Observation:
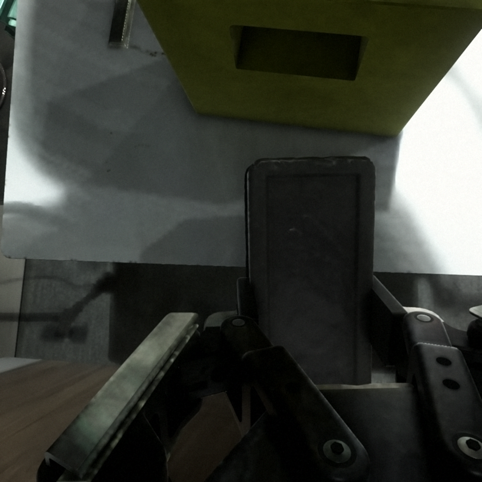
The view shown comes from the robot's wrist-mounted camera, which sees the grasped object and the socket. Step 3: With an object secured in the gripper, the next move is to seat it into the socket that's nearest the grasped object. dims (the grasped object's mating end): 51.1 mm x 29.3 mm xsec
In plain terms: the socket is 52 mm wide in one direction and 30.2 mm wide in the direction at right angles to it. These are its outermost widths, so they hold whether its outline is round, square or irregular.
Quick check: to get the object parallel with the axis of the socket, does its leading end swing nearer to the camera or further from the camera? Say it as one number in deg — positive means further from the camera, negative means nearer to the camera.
13
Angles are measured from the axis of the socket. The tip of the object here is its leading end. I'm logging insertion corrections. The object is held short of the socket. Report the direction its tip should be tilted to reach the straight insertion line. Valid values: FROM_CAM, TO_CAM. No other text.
FROM_CAM
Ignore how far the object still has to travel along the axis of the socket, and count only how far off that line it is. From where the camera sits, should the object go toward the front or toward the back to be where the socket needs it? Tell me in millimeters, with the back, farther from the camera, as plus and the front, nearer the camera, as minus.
-12 mm
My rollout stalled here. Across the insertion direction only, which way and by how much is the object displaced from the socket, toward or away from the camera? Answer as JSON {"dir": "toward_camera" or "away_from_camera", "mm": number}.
{"dir": "away_from_camera", "mm": 12}
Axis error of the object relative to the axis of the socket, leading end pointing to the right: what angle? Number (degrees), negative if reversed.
-10
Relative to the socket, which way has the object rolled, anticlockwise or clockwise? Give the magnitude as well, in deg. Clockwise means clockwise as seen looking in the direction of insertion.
8 degrees clockwise
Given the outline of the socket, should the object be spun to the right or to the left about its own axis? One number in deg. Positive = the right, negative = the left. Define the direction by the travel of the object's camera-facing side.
-8
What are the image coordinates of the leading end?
[304, 158]
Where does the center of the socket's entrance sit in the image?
[295, 54]
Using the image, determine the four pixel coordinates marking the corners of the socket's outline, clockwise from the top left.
[225, 24], [370, 36], [354, 81], [236, 68]
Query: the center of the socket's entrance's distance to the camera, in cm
17.0 cm
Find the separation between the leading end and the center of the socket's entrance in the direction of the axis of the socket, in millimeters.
37
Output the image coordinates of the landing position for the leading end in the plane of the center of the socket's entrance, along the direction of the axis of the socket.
[318, 74]
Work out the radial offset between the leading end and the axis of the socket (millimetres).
16
